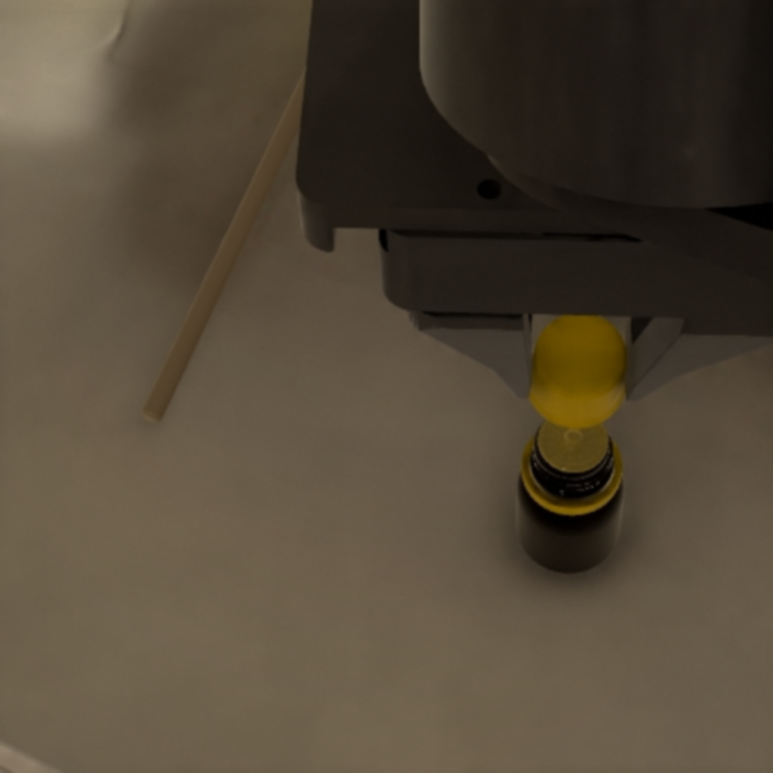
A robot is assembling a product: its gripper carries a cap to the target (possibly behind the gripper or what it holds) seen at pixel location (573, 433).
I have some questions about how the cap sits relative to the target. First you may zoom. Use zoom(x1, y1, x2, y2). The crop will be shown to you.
zoom(480, 280, 660, 460)
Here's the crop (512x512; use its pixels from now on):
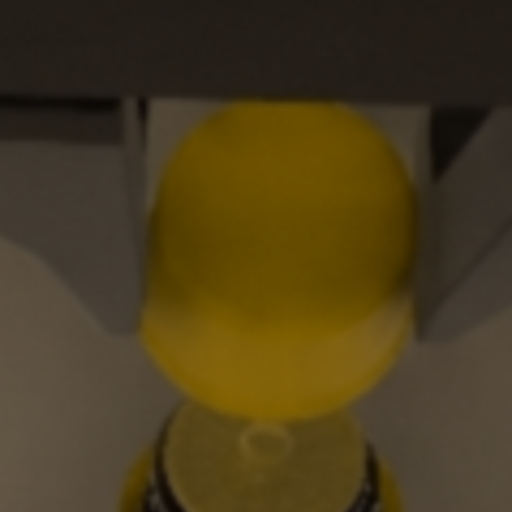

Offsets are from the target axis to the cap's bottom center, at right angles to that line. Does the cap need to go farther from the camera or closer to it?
Closer to the camera, by 7 mm.

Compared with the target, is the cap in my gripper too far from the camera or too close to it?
It's too far from the camera.

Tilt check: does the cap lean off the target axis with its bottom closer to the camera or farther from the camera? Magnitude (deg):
farther, 14°

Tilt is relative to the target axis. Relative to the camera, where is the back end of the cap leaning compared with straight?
Toward the camera
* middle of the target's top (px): (266, 435)
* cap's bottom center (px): (272, 285)
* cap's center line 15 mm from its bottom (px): (284, 228)
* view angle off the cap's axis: 16°
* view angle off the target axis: 28°

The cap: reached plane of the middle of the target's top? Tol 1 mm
no
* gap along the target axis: 11 mm
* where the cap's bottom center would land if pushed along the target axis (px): (268, 352)
